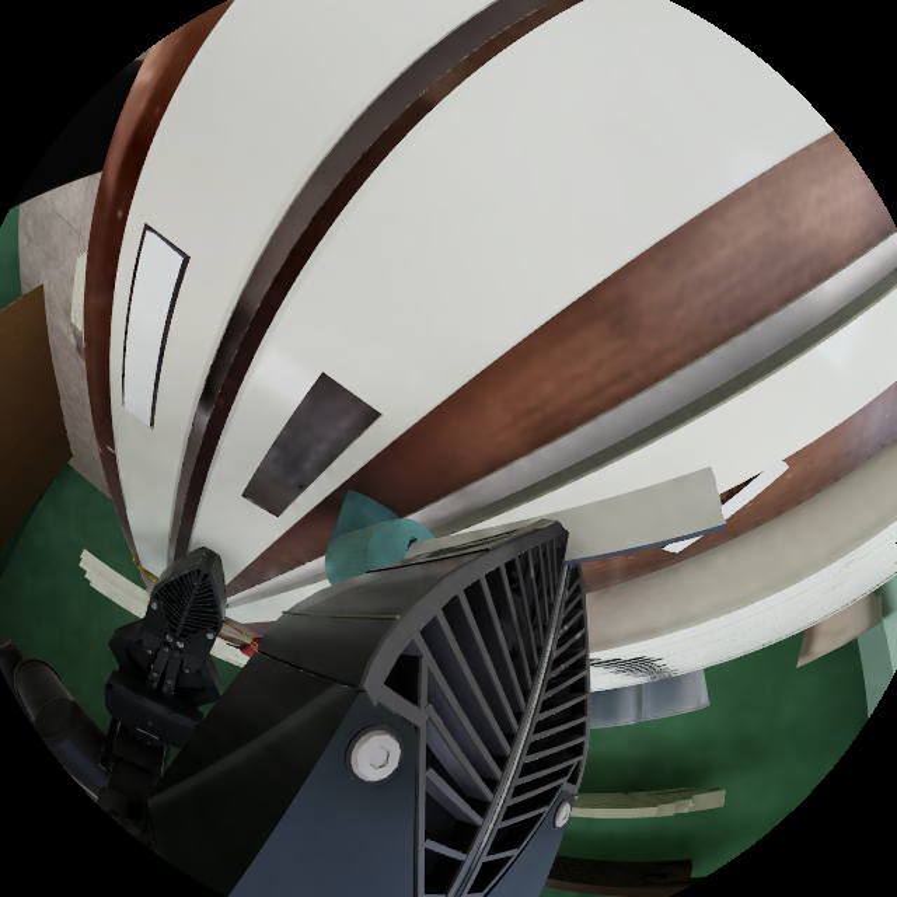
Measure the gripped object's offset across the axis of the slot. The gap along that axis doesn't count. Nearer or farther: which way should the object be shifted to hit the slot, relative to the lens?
Farther
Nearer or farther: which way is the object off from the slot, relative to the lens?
Nearer
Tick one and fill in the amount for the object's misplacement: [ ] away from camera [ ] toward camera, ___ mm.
Toward camera, 5.0 mm
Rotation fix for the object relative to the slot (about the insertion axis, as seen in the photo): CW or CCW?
CCW
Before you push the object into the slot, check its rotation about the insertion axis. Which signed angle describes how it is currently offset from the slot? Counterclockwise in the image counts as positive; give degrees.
-21°
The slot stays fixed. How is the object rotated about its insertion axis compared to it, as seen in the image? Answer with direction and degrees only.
clockwise 21 degrees
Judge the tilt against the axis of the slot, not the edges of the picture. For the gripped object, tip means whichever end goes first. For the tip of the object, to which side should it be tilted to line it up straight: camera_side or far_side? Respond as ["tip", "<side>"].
["tip", "far_side"]
